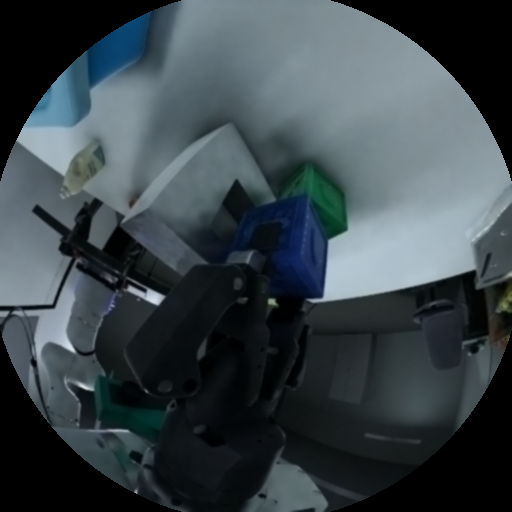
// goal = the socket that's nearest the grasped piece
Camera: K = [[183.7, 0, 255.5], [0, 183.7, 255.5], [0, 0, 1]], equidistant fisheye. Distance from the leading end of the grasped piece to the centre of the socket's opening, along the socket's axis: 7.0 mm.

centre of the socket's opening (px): (242, 223)
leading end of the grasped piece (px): (253, 255)
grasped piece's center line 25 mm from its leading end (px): (280, 252)
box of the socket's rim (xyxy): [209, 177, 264, 268]
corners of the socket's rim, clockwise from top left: (236, 177), (264, 221), (248, 268), (209, 226)
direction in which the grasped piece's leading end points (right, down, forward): [-0.81, 0.09, 0.58]
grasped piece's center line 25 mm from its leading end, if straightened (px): (282, 254)
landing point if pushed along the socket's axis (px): (246, 256)

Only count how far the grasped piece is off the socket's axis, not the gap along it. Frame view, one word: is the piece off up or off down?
down

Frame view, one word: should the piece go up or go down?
up

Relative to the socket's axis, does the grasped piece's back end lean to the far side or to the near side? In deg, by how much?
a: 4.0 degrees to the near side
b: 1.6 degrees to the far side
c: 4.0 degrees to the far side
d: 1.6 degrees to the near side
a

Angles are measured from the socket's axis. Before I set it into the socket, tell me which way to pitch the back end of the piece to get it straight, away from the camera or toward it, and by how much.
Away from the camera by 4.0°

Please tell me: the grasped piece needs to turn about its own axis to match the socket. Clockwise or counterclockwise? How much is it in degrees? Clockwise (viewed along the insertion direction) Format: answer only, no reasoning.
counterclockwise, 0.3 degrees

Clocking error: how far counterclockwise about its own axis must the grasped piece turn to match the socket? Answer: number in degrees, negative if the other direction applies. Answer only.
0.3

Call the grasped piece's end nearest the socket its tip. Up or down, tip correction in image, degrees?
Up 3.9°

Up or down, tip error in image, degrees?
Down 3.9°
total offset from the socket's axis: 0.0275 m
